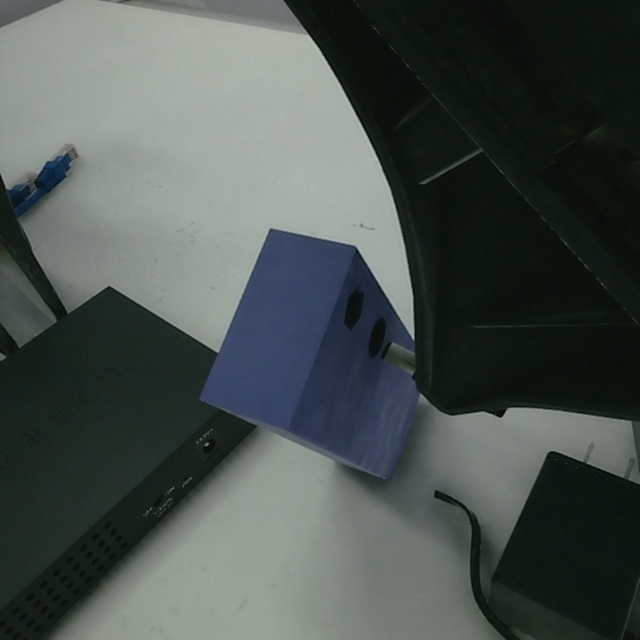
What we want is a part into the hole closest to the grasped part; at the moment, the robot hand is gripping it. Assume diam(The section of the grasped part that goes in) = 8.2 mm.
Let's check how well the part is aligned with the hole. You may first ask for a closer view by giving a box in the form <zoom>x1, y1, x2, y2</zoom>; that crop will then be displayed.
<zoom>320, 290, 430, 400</zoom>
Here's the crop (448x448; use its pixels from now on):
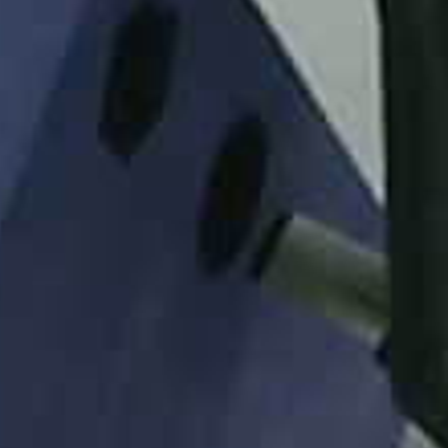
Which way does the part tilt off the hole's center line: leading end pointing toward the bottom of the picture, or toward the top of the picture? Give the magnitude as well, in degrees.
12 degrees up
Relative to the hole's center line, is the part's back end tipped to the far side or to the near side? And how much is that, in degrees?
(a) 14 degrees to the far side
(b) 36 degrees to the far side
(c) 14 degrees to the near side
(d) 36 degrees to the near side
a
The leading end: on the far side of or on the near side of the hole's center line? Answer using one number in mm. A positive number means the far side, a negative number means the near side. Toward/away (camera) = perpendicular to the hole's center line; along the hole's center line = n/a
-1.4
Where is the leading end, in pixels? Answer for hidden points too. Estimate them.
(264, 242)
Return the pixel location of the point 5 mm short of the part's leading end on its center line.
(330, 275)
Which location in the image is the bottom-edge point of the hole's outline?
(211, 277)
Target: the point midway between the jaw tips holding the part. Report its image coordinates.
(417, 272)
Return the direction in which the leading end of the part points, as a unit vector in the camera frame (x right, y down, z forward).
[-0.88, -0.45, 0.18]
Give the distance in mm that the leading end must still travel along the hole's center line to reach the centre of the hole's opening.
3.5 mm
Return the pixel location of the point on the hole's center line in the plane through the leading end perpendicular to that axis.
(280, 207)
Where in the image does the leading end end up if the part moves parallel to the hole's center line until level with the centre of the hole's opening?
(217, 229)
